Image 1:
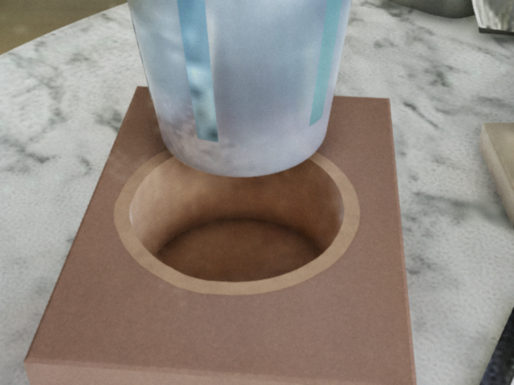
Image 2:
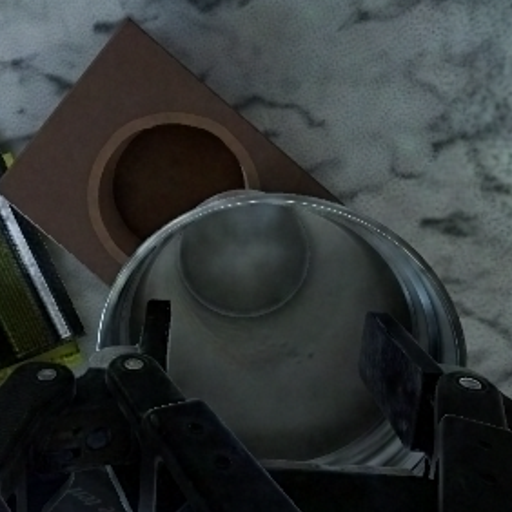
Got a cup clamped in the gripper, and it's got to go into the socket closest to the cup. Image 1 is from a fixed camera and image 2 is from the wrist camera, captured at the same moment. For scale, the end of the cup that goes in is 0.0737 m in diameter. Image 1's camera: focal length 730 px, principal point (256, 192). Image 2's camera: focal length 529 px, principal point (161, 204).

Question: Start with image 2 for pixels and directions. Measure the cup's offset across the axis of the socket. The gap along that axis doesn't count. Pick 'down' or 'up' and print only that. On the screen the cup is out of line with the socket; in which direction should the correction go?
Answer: up

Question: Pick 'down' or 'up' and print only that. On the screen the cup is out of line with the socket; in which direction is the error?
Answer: down

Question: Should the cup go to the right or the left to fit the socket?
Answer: It should go to the left.
